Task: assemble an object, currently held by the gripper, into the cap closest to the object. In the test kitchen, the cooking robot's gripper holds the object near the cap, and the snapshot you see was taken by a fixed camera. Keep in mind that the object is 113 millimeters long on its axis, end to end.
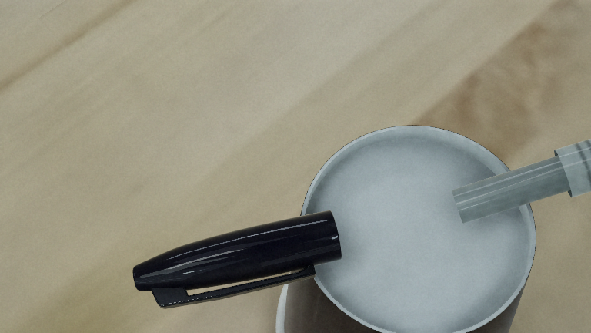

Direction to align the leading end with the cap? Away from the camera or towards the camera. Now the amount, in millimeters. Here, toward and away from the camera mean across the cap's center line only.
Hard to tell from this view: probably between 2.0 mm towards and 9.0 mm away. A closer look or another angle would help.
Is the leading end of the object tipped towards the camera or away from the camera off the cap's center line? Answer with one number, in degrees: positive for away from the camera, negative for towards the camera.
17
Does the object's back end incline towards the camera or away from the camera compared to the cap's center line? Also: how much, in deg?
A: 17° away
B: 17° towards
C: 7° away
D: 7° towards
B
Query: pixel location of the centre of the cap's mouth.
(336, 234)
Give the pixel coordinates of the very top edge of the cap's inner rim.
(331, 214)
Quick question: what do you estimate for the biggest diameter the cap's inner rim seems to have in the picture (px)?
41 px
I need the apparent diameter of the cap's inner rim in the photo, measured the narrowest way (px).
4 px
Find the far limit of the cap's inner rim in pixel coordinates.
(334, 235)
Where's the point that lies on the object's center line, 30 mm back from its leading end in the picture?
(577, 168)
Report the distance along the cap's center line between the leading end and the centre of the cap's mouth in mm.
31.4 mm
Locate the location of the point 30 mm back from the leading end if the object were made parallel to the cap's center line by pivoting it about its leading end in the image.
(570, 181)
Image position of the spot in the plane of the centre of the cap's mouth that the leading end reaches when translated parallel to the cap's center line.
(336, 233)
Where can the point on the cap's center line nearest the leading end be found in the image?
(456, 208)
